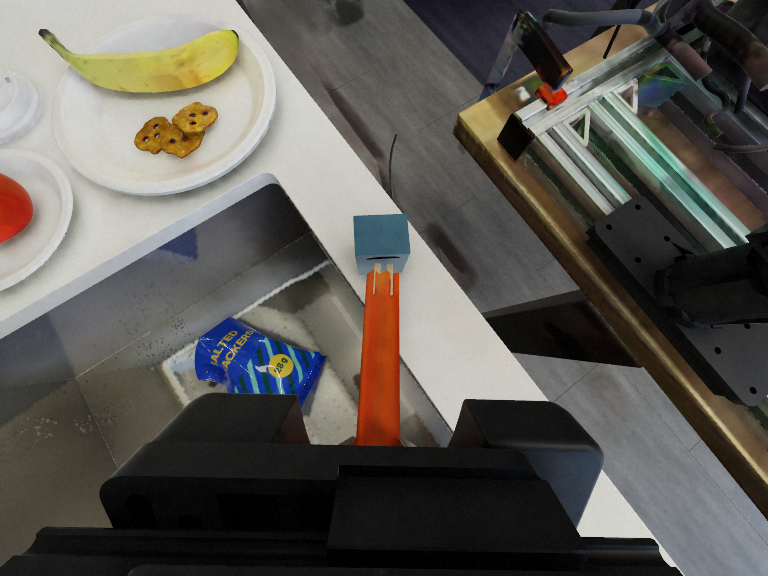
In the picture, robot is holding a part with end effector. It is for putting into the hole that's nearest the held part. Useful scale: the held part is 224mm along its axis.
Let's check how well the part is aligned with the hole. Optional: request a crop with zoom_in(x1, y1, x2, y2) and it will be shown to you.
zoom_in(320, 230, 470, 380)
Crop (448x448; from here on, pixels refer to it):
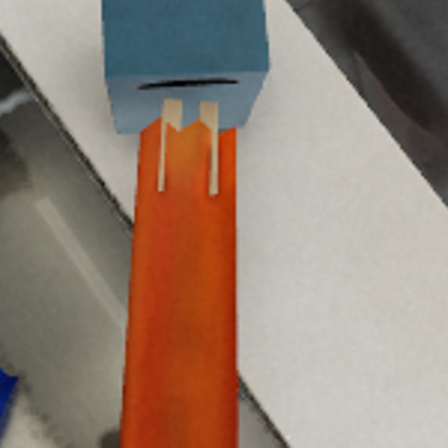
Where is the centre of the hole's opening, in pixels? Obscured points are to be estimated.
[188, 83]
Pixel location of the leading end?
[190, 103]
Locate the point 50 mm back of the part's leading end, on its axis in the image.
[184, 278]
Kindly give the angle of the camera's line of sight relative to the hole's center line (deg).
72°
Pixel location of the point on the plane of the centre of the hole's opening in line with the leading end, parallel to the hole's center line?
[189, 87]
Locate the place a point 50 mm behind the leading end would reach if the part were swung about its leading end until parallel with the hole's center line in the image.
[203, 289]
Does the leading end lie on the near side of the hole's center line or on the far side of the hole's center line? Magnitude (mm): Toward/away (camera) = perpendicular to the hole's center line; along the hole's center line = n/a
Hard to tell from this view: probably between 4.0 mm to the near side and 7.0 mm to the far side. I'd look again from closer, or from another side.
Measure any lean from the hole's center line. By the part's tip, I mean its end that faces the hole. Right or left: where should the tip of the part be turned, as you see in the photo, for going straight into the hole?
left
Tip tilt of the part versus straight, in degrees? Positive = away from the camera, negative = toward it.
+17°
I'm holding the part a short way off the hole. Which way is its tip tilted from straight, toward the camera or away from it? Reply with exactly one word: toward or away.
away
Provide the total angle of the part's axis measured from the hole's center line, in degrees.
17°
